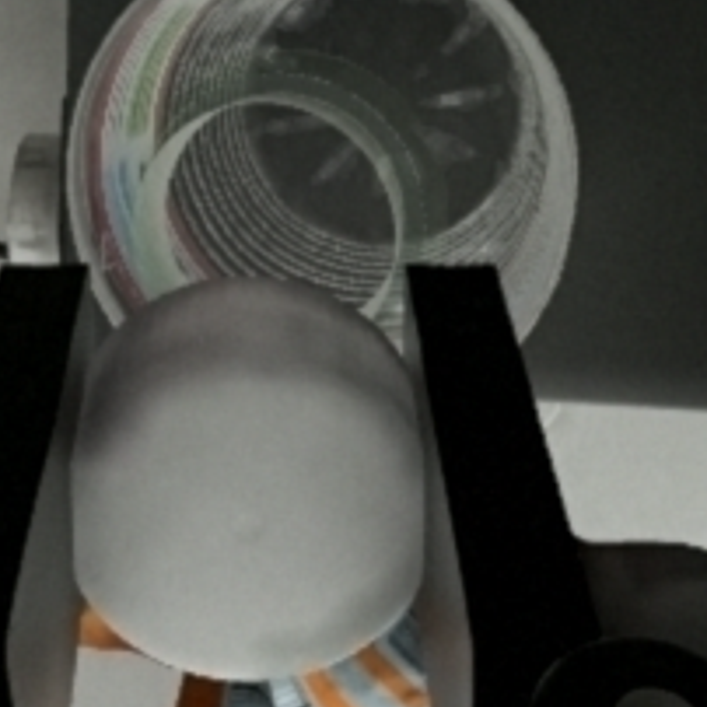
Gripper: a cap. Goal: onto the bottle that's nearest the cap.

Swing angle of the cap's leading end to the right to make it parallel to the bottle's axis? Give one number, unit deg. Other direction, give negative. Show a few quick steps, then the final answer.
Leading end at (248, 434)
10 mm back along its center line: (247, 520)
If it were straight, that would be at (225, 479)
The difference has a component of 21.0 px to the right
At about 14.03 px/mm, that's 21.0 / 14.03 = 1.5 mm
Its rear end leans asin(1.5 / 10) = 9° that way, so its leading end points to the left
Answer: 9
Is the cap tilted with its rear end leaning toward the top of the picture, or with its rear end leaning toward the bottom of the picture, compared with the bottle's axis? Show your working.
Leading end at (248, 434)
10 mm back along its center line: (247, 520)
If it were straight, that would be at (225, 479)
The difference has a component of 41.9 px toward the bottom of the picture
At about 14.49 px/mm, that's 41.9 / 14.49 = 2.9 mm
Its rear end leans asin(2.9 / 10) = 17° that way, so its leading end points toward the top of the picture
Answer: down
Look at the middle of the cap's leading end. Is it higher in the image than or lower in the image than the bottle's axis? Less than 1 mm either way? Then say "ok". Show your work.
Leading end at (248, 434), bottle at (278, 218)
Gap along the axis ≈ 25.6 mm
Pushed straight on, it lands at (290, 350)
Its miss has a component of 131.9 px toward the bottom of the picture
Scale that way ≈ 10.48 px/mm
Offset = 131.9 / 10.48 = 12.6 mm
Answer: lower
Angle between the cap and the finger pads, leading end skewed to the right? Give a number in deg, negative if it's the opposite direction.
0
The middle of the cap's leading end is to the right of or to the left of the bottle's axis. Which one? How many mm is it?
right, 1.2 mm
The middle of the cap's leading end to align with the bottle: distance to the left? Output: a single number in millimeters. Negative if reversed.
1.2
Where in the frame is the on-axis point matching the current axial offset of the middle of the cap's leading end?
(232, 270)
